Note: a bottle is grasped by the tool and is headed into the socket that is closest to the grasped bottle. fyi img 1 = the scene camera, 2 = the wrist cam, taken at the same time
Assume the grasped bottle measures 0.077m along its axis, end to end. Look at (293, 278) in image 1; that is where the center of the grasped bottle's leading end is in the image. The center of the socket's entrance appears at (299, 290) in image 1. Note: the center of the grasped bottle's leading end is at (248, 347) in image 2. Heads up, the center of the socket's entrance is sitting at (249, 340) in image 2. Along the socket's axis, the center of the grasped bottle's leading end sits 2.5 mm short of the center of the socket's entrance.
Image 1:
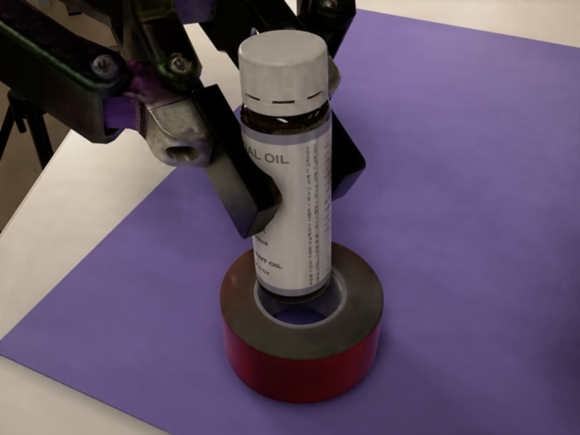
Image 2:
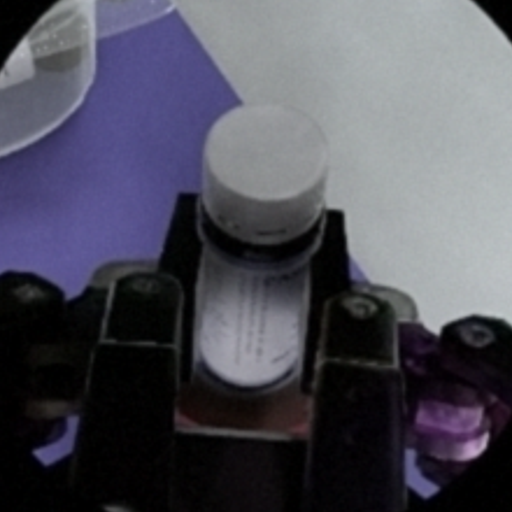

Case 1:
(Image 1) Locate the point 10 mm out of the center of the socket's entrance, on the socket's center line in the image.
(300, 268)
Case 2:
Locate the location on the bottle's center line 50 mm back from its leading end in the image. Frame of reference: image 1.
(287, 142)
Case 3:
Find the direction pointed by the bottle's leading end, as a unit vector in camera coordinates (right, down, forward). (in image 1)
[0.04, 0.79, 0.62]
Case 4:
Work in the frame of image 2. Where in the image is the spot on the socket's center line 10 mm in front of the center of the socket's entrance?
(251, 318)
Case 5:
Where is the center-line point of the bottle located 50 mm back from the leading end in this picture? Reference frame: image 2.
(259, 233)
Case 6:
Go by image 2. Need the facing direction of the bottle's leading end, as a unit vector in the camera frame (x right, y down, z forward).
[-0.07, 0.63, 0.77]
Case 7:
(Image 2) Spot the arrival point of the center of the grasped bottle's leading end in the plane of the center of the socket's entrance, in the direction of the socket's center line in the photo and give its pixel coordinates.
(248, 352)
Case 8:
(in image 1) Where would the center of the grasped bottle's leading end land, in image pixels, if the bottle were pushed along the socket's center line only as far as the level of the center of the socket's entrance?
(293, 283)
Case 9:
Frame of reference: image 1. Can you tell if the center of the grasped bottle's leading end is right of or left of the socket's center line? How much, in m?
Left, 0.0019 m
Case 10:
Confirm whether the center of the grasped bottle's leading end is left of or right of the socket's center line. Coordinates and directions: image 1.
Left
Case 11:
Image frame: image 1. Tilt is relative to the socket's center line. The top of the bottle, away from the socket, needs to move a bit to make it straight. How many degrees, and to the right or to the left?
2.4° to the right
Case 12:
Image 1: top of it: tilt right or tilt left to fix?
right
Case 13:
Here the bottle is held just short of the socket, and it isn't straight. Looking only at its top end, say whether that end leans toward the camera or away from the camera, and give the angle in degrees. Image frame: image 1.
Away from the camera, 3.5°
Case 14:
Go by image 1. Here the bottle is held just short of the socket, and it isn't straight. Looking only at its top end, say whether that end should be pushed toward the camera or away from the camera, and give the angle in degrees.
Toward the camera, 3.5°
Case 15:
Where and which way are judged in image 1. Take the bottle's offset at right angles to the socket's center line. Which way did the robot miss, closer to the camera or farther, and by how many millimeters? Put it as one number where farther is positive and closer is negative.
+2.7 mm
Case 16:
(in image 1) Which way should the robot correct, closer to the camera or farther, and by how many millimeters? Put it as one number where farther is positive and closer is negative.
-2.7 mm
